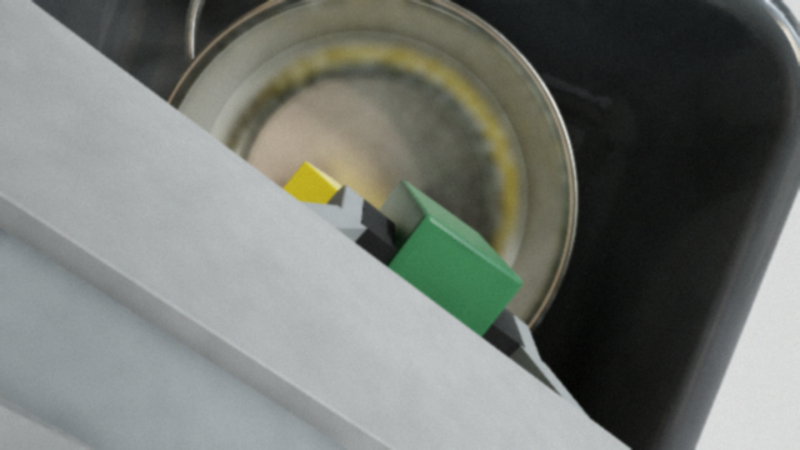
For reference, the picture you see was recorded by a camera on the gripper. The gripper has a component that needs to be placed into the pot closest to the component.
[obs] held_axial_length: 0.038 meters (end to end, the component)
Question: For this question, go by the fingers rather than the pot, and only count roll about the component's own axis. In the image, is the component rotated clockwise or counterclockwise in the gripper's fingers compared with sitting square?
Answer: counterclockwise
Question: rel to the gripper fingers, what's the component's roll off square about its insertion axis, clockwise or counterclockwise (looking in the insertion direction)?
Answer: counterclockwise
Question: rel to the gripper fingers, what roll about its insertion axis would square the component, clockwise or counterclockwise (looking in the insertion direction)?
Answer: clockwise
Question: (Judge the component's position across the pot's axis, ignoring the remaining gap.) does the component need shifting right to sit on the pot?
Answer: no
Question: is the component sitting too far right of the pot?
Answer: yes
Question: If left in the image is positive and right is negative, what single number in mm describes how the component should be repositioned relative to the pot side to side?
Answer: +9 mm
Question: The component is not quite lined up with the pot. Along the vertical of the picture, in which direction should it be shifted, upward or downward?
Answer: Upward
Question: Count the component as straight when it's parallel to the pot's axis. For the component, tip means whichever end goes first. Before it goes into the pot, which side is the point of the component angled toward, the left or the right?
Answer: It's angled toward the left.
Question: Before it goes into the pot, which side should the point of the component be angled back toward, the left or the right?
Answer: It should be angled back toward the right.
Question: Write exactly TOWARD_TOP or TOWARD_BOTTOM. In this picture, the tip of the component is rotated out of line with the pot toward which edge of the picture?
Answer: TOWARD_TOP
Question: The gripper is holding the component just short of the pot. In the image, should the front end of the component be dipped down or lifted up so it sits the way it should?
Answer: down
